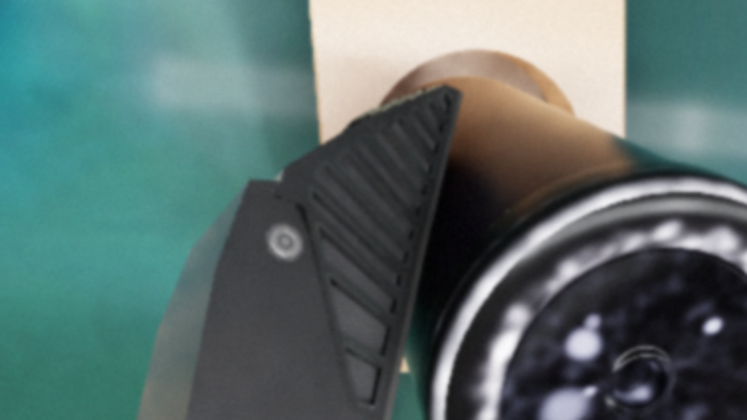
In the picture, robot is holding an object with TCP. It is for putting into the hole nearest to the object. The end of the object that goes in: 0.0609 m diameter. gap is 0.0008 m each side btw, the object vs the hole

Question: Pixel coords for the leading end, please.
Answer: (458, 185)
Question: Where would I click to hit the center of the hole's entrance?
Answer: (474, 161)
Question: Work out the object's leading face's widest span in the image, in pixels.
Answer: 222 px
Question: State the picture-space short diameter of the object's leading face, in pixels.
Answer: 203 px
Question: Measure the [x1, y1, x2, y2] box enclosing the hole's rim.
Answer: [363, 49, 583, 268]
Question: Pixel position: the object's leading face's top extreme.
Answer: (463, 75)
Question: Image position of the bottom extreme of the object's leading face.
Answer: (454, 287)
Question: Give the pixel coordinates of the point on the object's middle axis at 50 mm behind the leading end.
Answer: (524, 257)
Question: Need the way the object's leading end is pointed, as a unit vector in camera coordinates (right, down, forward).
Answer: [-0.17, -0.24, 0.95]
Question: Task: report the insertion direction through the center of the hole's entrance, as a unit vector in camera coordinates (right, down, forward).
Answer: [-0.08, -0.17, 0.98]
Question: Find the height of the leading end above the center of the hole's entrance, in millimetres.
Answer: 5.1 mm
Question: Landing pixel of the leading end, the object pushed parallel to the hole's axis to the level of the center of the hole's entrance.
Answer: (455, 181)
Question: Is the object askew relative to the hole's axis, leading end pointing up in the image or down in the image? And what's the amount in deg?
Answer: up, 5 degrees
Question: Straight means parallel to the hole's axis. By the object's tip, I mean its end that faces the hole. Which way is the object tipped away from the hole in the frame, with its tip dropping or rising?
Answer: rising
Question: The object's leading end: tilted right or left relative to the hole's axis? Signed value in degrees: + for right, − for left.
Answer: -5
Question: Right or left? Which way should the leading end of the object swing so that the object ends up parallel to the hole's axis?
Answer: right
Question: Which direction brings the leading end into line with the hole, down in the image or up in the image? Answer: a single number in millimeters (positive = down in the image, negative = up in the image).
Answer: -5.7
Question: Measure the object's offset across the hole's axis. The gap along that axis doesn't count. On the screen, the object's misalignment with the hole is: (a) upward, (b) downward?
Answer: (b) downward
